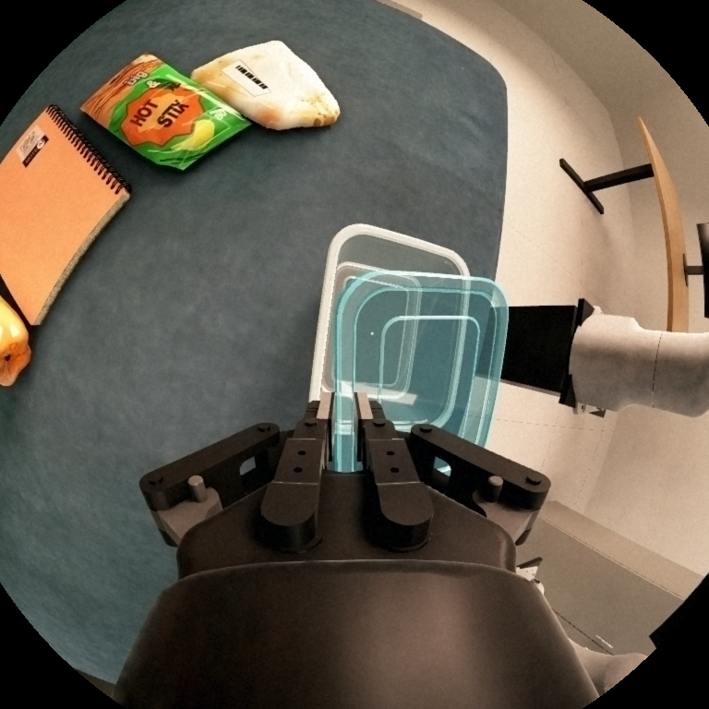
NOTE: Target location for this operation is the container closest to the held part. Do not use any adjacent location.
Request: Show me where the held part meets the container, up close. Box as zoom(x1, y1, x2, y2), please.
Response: zoom(230, 180, 670, 620)
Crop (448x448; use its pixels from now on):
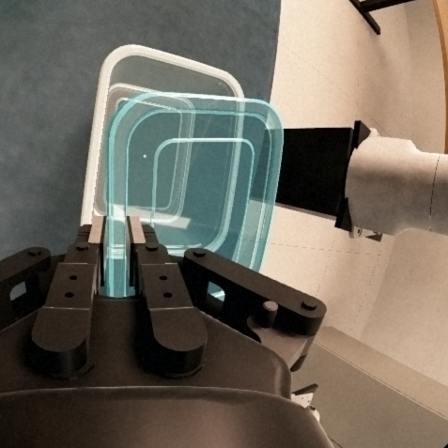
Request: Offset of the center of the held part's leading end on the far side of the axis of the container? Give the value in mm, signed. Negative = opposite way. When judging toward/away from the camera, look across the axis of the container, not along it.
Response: +13.0
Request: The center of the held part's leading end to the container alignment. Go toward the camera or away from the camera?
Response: toward
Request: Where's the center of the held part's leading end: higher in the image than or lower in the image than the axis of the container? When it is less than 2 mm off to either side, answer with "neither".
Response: lower
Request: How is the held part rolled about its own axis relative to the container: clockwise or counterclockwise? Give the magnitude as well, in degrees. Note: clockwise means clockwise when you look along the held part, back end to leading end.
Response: 10 degrees counterclockwise
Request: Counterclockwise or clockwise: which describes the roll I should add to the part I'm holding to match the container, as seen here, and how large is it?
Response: Clockwise, 10°.
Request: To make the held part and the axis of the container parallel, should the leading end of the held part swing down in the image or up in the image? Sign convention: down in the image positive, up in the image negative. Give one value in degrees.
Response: +9
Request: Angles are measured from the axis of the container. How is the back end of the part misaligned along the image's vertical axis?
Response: Tilted down
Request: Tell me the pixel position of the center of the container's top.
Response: [174, 158]
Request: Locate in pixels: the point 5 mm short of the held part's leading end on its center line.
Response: [202, 217]
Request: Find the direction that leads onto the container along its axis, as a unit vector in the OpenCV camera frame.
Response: [-0.32, -0.10, 0.94]
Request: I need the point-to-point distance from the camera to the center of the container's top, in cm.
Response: 20.2 cm
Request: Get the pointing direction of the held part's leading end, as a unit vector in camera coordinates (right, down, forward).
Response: [-0.29, -0.26, 0.92]
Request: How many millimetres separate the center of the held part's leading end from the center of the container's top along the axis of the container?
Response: 25.6 mm
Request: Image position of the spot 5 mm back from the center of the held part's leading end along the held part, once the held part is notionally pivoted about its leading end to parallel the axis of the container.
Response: [202, 216]
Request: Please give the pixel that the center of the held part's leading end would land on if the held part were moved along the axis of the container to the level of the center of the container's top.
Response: [179, 207]
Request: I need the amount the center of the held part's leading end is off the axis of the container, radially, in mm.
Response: 34.5
